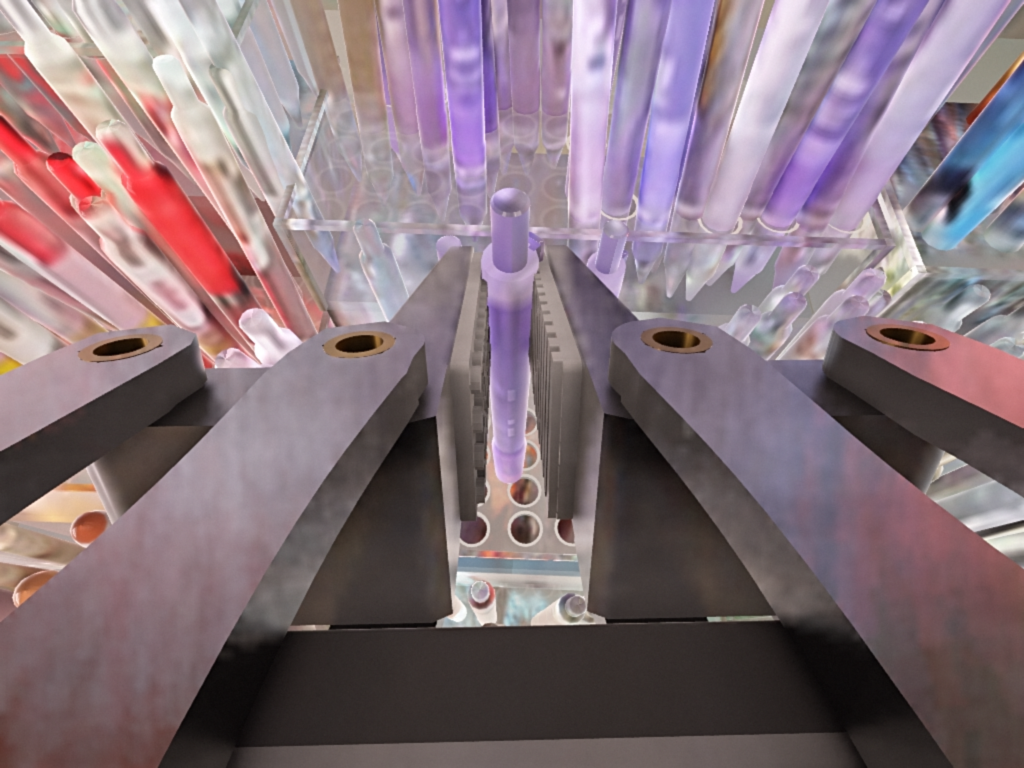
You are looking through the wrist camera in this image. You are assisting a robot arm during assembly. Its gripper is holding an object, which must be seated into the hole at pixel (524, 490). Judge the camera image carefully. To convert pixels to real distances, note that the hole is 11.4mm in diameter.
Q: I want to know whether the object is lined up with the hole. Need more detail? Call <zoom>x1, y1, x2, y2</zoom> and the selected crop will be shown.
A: <zoom>460, 430, 570, 540</zoom>
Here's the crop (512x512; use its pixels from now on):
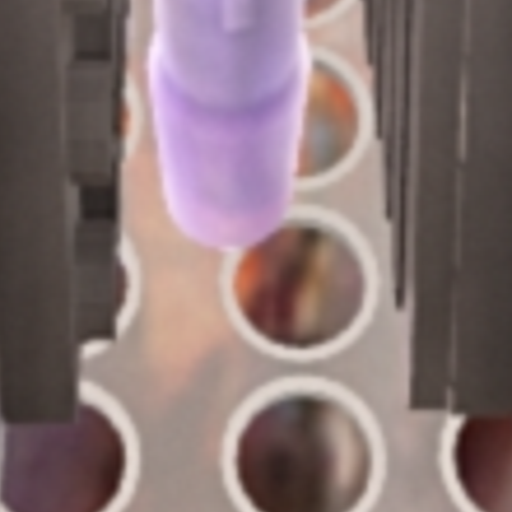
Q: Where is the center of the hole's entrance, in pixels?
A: (299,281)
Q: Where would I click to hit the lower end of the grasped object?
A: (228,243)
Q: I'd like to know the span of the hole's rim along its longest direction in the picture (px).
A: 134
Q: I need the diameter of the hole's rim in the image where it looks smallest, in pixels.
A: 131
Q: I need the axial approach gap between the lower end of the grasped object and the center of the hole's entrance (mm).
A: 2
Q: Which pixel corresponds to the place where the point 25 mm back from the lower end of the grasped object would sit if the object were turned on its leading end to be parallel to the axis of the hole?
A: (229,153)
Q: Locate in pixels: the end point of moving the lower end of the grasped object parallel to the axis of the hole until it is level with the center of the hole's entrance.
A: (228,248)
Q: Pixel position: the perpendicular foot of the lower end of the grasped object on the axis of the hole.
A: (300,276)
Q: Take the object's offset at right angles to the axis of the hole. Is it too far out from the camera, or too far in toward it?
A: Too far out from the camera, 2 mm.
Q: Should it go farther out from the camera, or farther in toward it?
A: Farther in toward the camera, 2 mm.
